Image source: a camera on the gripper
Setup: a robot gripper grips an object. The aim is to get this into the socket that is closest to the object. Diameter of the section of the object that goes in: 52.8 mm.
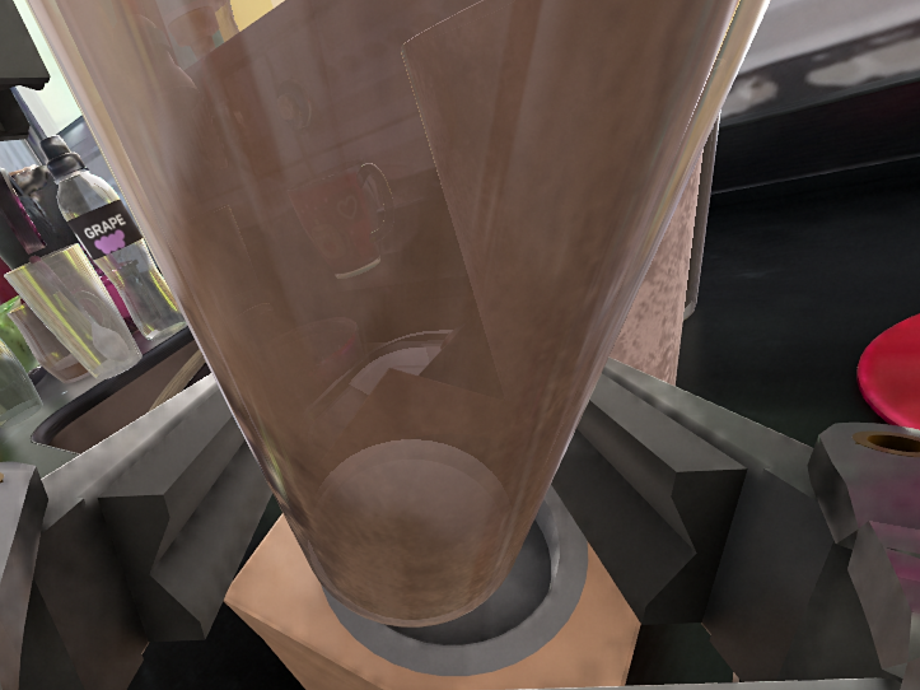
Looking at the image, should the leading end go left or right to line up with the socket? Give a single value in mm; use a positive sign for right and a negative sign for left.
9
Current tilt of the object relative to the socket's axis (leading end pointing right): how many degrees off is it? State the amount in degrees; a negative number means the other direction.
-4
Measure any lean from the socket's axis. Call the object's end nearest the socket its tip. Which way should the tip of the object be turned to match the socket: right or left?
Right
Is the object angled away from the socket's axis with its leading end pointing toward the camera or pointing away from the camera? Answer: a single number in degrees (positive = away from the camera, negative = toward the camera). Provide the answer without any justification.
-4
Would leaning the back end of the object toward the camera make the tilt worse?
No
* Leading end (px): (410, 529)
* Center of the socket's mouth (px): (447, 535)
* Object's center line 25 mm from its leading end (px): (409, 463)
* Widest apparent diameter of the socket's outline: 218 px
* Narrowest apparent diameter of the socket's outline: 193 px
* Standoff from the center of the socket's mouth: 5 mm
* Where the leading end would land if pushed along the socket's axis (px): (411, 538)
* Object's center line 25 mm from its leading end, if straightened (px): (401, 470)
